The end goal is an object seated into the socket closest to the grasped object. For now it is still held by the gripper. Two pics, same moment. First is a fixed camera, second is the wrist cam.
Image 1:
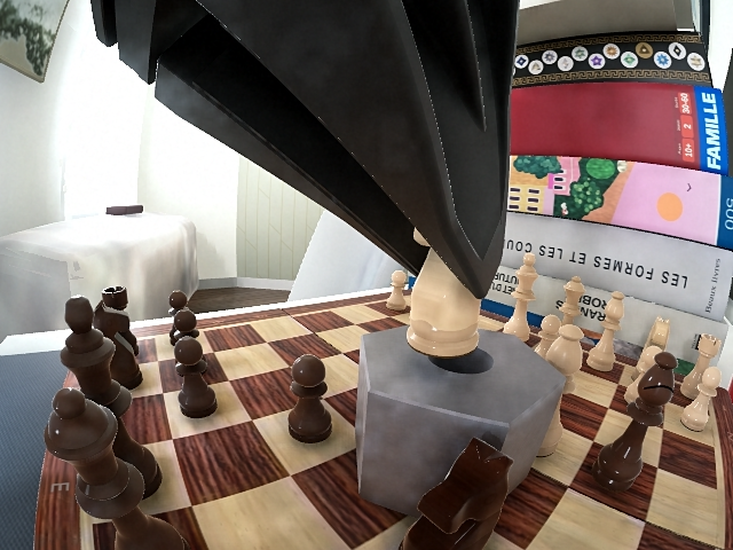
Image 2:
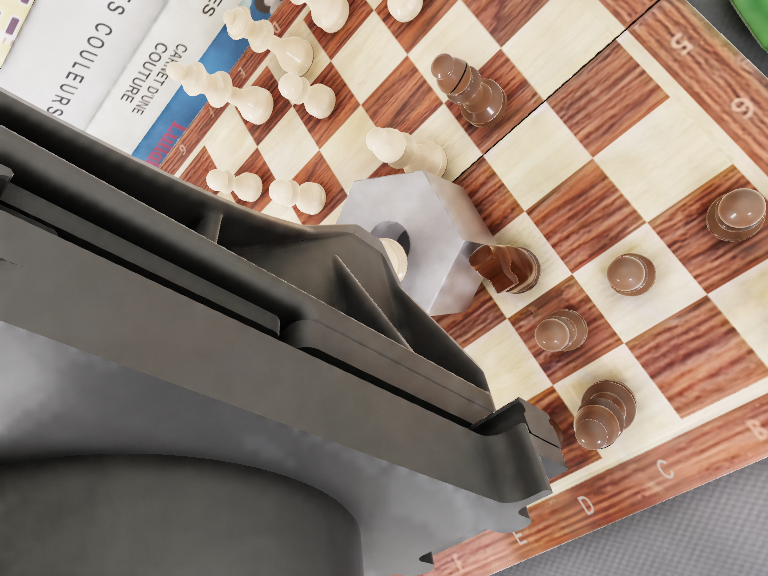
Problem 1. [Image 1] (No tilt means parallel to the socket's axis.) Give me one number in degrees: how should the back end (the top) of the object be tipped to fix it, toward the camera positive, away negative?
-3.2°
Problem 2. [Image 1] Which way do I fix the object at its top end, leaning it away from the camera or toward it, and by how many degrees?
Away from the camera, 3.2°
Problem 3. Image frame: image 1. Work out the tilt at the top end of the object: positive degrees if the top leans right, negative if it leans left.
-3.1°
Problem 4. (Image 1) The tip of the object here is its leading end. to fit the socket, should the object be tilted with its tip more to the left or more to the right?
left
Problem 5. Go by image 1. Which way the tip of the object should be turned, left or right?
It should be turned to the left.
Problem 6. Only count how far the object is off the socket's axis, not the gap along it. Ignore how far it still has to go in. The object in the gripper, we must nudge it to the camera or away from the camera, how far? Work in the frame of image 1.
Away from the camera, 4.9 mm.
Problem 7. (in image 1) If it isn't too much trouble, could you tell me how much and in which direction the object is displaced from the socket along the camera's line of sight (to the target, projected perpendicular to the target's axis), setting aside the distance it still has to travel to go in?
4.9 mm toward the camera
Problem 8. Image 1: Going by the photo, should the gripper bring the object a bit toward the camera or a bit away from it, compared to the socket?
A bit away from the camera, 4.9 mm.
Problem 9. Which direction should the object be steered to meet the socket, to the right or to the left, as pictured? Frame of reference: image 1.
It should be steered to the right.
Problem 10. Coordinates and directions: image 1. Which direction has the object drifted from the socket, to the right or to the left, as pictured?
It has drifted to the left.
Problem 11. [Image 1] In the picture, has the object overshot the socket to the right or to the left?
It has overshot to the left.
